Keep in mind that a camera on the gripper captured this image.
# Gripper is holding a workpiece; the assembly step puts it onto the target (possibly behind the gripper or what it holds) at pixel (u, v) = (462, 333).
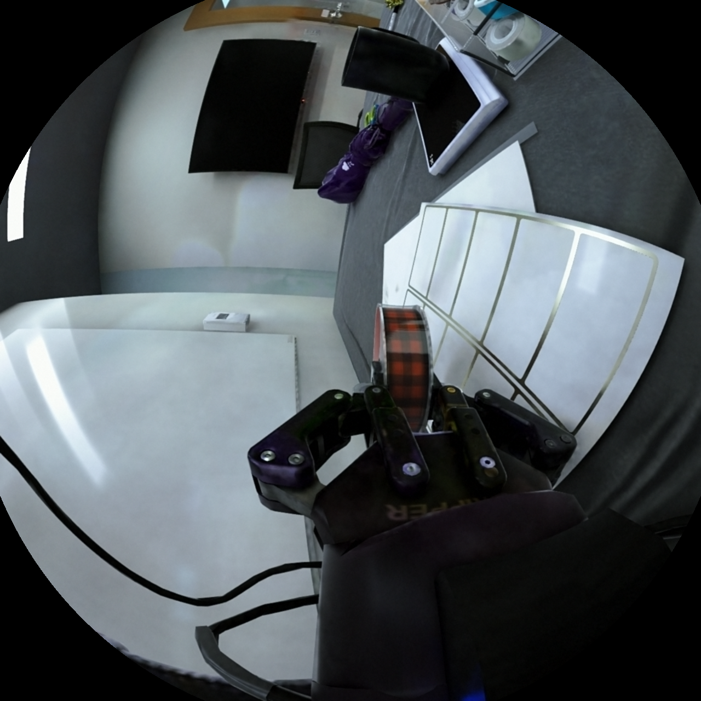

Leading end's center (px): (414, 373)
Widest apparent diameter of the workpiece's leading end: 137 px
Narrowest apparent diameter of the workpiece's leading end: 32 px
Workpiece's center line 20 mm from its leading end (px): (387, 373)
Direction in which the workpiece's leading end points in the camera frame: [1.00, 0.03, -0.02]
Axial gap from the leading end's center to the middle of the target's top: 5.06 cm
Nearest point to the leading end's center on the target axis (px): (409, 328)
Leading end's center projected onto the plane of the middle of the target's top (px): (468, 373)
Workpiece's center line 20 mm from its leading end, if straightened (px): (389, 373)
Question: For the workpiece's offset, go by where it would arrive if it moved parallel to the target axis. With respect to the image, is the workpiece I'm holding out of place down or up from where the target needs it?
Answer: down
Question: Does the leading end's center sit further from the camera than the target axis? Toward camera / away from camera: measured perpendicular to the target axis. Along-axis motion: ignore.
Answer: No
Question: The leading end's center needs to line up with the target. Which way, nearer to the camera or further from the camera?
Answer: Further
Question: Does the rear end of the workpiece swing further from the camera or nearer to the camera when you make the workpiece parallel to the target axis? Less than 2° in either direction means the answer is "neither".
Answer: Nearer
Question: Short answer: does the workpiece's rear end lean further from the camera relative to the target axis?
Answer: Yes
